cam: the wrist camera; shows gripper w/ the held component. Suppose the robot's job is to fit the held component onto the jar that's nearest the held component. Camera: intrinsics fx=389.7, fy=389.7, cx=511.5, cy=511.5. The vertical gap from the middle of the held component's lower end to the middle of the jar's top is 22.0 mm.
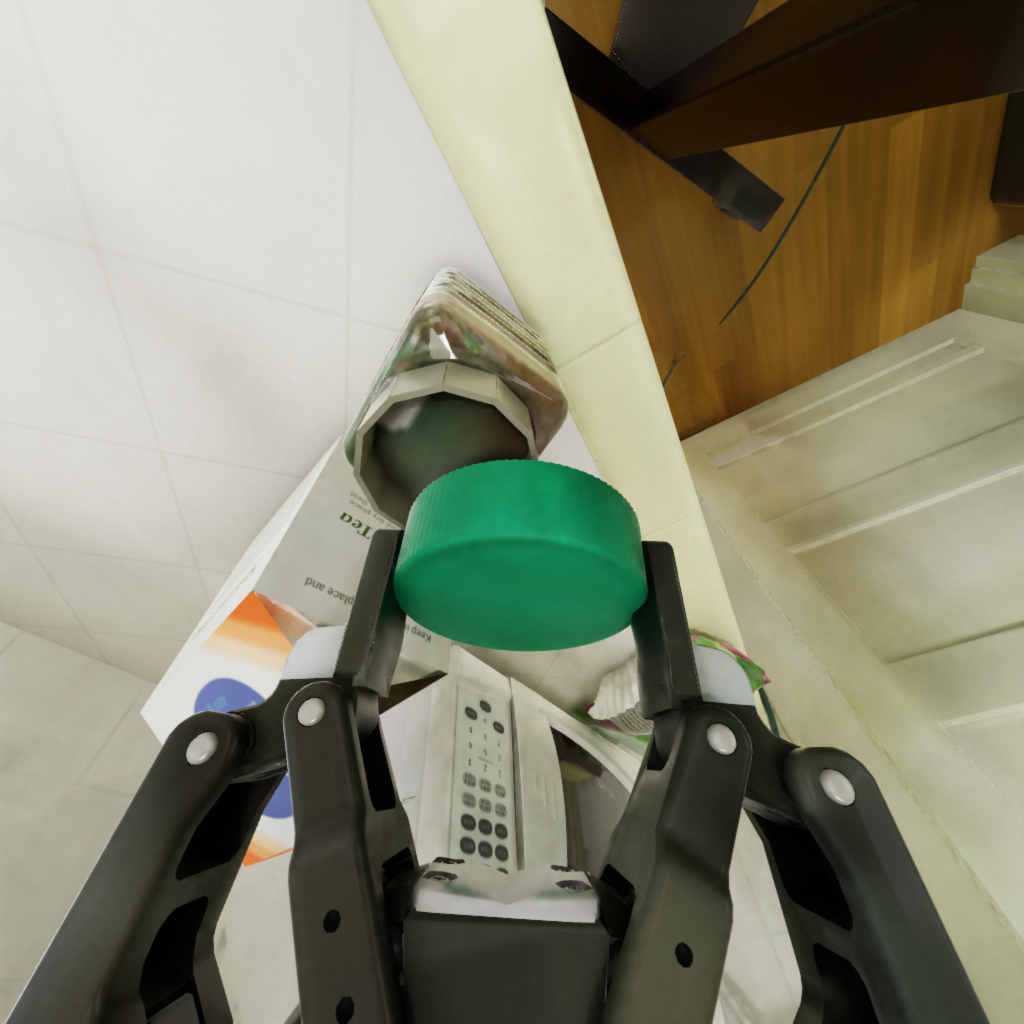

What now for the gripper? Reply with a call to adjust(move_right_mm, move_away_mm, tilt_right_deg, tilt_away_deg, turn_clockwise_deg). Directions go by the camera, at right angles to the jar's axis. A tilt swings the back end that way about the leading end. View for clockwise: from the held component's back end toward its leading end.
adjust(-22.7, -8.3, 6, -12, 0)
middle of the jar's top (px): x=449, y=475
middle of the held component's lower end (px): x=522, y=541
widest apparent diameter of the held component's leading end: 231 px
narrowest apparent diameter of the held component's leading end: 134 px
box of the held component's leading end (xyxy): [409, 459, 639, 593]
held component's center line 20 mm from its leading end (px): x=519, y=603
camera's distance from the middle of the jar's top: 12.8 cm
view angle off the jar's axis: 34 degrees
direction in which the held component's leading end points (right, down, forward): [0.06, -0.78, 0.63]
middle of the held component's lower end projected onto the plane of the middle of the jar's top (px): x=517, y=496
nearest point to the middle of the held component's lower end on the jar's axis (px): x=443, y=519
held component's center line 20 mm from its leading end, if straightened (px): x=528, y=594
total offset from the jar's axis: 24.2 mm
